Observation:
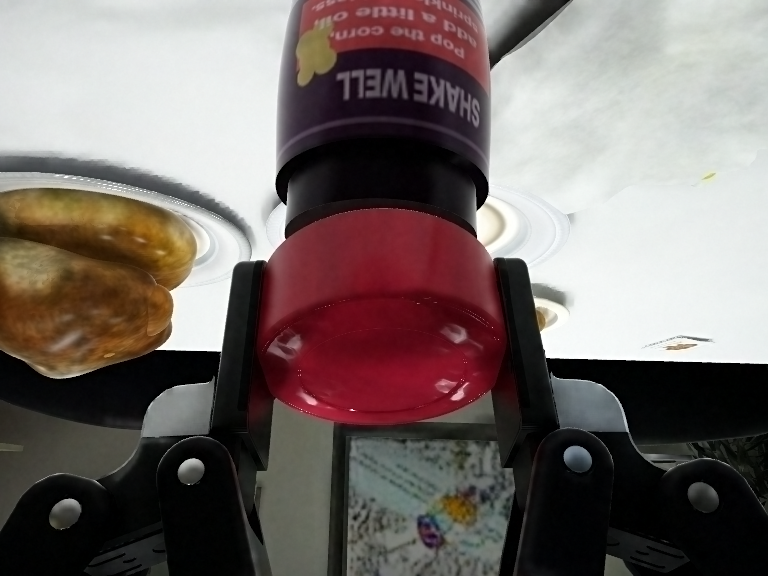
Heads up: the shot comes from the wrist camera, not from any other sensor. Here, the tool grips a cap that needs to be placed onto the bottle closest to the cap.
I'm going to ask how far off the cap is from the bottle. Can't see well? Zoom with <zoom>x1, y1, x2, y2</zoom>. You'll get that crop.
<zoom>180, 150, 550, 520</zoom>
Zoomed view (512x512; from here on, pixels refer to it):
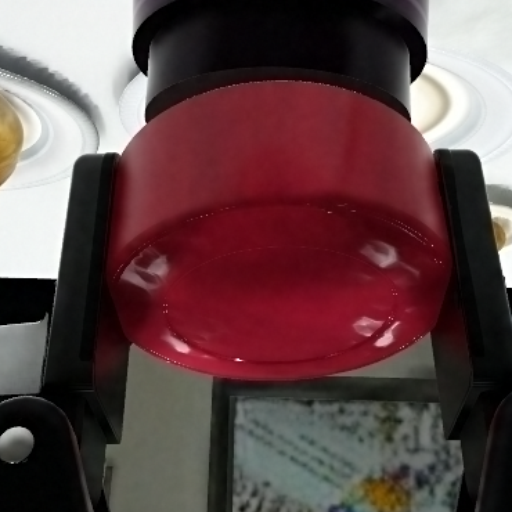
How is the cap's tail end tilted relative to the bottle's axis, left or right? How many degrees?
Right, 3°
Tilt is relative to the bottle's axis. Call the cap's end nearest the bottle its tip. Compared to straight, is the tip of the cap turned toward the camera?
No
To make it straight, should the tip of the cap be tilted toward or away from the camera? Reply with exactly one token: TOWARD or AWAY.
TOWARD
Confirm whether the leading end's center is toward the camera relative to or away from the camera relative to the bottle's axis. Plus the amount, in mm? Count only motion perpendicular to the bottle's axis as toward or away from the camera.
Away, 0.3 mm
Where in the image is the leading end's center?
(276, 192)
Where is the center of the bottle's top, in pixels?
(277, 126)
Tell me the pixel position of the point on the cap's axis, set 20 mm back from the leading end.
(280, 304)
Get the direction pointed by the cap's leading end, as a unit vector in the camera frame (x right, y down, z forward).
[-0.03, -0.79, 0.61]
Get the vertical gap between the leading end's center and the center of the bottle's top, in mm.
11.0 mm
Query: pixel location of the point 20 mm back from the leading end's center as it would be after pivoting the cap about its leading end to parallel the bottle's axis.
(273, 321)
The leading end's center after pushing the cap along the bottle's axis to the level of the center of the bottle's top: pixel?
(278, 127)
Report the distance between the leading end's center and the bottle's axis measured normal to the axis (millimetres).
0.3 mm
